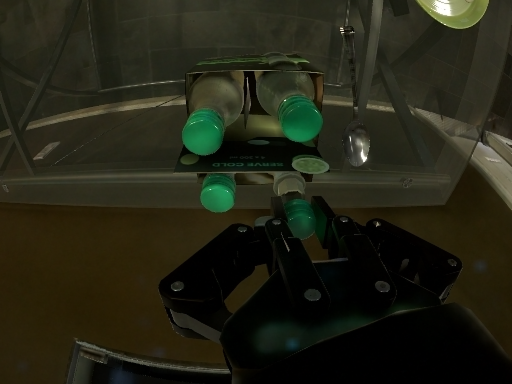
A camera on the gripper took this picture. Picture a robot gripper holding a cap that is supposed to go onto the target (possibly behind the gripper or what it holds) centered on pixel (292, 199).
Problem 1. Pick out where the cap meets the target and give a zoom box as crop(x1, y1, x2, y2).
crop(250, 150, 350, 250)
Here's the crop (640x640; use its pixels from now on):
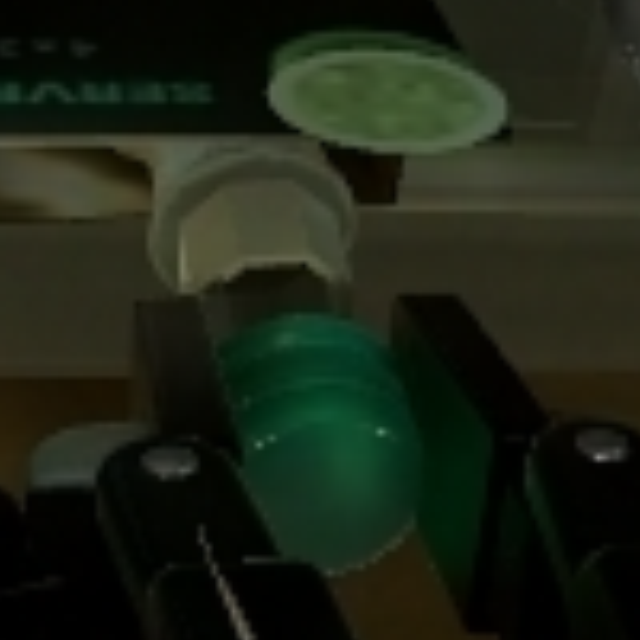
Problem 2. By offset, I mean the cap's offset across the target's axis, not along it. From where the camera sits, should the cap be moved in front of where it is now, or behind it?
in front
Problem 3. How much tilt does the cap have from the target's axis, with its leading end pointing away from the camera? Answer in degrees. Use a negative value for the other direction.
3
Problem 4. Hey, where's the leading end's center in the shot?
(290, 399)
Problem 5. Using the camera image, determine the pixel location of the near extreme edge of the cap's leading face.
(272, 315)
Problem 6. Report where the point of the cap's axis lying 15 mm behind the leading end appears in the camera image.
(312, 493)
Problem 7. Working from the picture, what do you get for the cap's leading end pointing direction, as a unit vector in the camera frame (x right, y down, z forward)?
[-0.03, -0.60, 0.80]
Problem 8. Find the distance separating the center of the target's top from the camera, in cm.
17.6 cm
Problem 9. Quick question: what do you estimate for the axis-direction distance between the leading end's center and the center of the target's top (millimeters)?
9.0 mm
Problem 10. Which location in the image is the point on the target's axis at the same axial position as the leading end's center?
(283, 373)
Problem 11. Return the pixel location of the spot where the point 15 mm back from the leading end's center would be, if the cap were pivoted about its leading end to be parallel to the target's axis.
(312, 499)
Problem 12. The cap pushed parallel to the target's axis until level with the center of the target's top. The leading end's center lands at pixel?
(279, 344)
